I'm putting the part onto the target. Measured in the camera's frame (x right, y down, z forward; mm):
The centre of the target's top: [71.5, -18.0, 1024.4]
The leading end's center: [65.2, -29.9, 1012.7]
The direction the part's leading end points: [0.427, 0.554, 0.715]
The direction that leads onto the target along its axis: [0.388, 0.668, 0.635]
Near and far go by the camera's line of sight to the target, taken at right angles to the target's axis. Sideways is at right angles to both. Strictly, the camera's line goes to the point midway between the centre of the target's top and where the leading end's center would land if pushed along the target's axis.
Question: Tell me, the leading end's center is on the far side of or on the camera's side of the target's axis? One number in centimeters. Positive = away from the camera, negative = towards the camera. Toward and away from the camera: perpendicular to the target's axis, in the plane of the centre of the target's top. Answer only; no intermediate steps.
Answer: -0.05
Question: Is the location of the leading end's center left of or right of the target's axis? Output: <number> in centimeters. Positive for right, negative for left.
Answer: 0.06
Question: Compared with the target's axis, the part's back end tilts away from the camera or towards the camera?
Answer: Towards
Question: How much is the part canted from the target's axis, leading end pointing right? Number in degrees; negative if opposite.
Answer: 5
